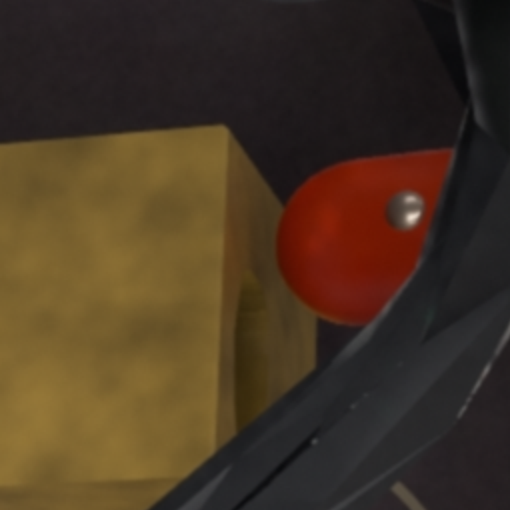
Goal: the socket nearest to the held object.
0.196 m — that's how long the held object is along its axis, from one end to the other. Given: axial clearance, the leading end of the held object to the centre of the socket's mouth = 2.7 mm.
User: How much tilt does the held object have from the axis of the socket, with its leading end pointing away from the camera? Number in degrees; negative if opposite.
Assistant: 4
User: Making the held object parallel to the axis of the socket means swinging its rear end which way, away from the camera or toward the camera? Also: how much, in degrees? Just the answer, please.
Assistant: Away, 4°
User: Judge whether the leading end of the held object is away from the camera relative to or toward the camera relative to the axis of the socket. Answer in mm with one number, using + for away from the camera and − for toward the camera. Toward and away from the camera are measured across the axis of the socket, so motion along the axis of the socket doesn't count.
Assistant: 5.7
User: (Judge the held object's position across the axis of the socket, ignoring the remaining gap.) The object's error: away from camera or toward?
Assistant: Away from the camera.
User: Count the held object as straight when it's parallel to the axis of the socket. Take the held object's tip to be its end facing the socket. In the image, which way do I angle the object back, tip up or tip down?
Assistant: Tip up
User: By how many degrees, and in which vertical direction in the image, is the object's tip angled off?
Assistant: 3° down
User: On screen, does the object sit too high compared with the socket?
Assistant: Yes
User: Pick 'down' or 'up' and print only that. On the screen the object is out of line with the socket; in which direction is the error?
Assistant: up
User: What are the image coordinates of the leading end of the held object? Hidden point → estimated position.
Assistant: x=279, y=252
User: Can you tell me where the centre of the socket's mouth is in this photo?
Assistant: x=250, y=367
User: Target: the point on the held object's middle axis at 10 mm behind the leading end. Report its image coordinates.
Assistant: x=361, y=241
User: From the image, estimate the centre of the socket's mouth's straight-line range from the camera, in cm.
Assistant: 39.2 cm
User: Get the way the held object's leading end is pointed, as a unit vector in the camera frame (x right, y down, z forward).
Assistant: [-0.89, 0.10, 0.44]
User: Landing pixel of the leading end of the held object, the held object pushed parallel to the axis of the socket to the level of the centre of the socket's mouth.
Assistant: x=256, y=253
